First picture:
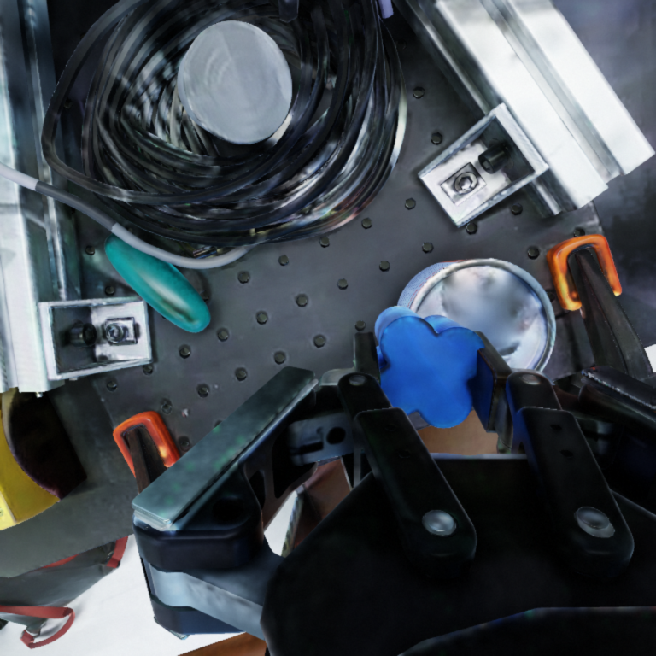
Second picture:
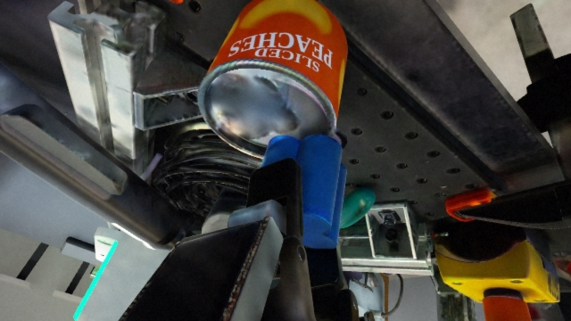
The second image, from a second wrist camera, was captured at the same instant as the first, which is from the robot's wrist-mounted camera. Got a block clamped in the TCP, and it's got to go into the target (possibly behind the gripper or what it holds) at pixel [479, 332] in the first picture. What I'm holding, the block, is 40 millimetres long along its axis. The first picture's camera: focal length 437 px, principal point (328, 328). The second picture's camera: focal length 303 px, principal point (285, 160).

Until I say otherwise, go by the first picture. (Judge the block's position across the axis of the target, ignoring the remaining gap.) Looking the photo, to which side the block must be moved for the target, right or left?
Right
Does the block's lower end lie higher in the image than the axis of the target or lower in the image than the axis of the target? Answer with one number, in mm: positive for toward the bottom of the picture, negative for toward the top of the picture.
8.3
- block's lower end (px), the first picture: (411, 351)
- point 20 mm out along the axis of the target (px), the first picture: (493, 340)
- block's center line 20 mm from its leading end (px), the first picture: (418, 361)
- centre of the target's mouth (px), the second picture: (265, 120)
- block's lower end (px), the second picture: (308, 158)
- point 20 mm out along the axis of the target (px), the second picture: (253, 154)
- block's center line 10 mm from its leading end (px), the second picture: (304, 174)
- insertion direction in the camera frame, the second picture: [0.21, -0.80, 0.57]
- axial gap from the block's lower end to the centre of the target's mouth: 1.8 mm
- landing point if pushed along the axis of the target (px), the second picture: (308, 155)
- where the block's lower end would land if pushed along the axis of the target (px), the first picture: (411, 350)
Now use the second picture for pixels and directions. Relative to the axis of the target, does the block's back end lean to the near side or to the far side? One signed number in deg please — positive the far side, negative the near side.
0
